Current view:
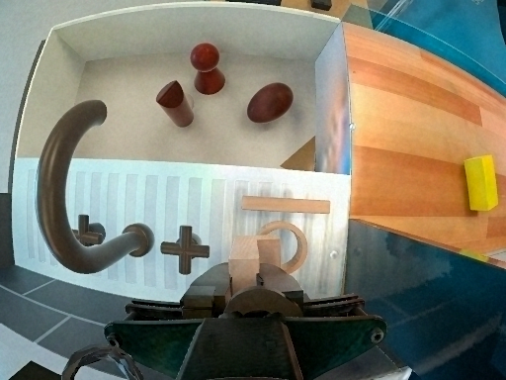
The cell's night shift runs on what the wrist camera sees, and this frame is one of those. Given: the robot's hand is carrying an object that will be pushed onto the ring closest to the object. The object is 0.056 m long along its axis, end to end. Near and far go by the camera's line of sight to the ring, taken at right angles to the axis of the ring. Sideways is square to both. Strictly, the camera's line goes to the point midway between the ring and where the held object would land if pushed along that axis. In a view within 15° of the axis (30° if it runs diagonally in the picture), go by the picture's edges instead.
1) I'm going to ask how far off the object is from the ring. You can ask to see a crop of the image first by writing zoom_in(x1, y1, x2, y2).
zoom_in(190, 180, 360, 350)
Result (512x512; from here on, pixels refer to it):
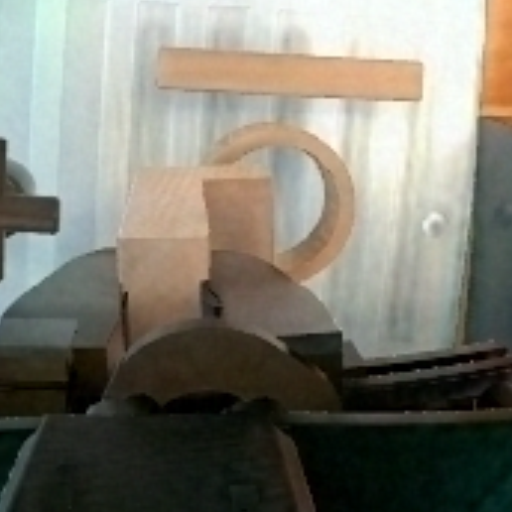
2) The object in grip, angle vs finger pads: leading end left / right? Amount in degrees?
0 degrees
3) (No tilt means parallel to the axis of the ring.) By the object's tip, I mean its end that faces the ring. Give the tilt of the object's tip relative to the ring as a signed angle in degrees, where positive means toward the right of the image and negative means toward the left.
+4°
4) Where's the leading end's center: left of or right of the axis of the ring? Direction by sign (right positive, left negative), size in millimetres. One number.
-16.5
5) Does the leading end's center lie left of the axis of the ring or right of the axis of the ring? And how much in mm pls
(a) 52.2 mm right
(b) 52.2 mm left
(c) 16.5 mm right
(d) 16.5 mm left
d
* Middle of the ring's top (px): (276, 210)
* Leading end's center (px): (202, 223)
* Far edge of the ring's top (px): (316, 275)
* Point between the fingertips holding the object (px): (170, 315)
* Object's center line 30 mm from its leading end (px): (207, 265)
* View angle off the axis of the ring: 17 degrees
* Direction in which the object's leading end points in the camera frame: [-0.02, -0.01, 1.00]
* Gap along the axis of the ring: 2.1 mm
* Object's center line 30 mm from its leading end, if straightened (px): (217, 260)
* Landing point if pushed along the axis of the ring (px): (202, 221)
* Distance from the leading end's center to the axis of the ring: 18.0 mm
